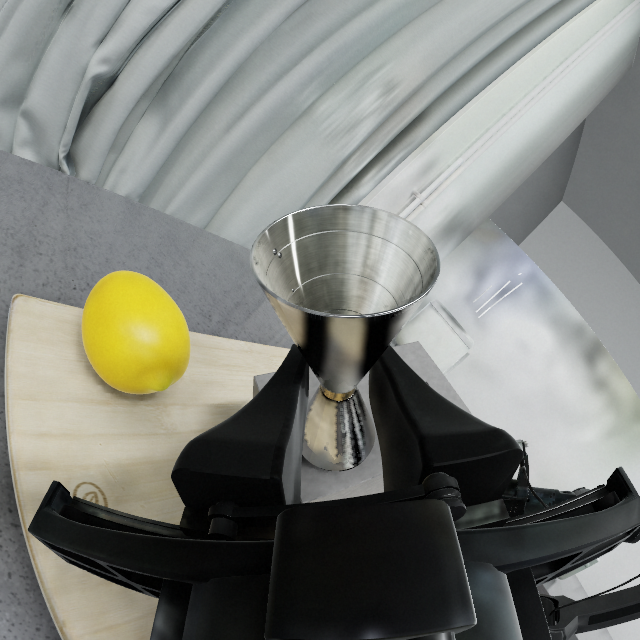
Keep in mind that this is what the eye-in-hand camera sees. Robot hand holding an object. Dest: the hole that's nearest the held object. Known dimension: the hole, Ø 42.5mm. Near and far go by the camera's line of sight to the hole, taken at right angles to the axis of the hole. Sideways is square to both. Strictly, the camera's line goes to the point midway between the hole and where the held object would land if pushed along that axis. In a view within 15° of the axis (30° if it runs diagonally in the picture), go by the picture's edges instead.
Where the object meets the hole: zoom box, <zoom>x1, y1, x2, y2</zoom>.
<zoom>150, 160, 510, 520</zoom>
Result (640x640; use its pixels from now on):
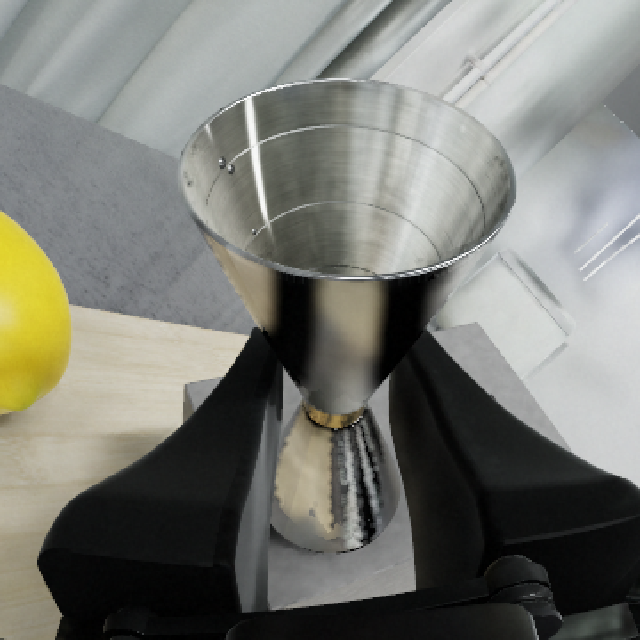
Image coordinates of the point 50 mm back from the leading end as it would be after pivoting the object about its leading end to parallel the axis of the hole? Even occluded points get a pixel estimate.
[377, 382]
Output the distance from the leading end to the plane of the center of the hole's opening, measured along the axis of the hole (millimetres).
6 mm
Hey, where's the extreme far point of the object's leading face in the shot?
[354, 428]
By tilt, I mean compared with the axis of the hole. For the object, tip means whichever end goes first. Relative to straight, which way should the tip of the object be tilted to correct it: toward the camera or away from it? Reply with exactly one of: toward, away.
toward
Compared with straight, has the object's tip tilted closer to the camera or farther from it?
Farther from the camera.
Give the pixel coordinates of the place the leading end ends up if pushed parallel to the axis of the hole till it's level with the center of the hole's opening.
[325, 494]
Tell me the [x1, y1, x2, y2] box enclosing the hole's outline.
[257, 431, 394, 553]
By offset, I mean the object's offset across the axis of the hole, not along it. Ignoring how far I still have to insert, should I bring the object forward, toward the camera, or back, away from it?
I should bring it back.
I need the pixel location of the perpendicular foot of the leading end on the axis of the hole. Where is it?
[331, 480]
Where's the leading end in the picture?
[329, 485]
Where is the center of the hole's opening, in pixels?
[327, 489]
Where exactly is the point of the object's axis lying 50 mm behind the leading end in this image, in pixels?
[335, 398]
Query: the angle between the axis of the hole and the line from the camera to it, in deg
30.3°
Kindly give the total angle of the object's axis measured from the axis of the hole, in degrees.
12.5°
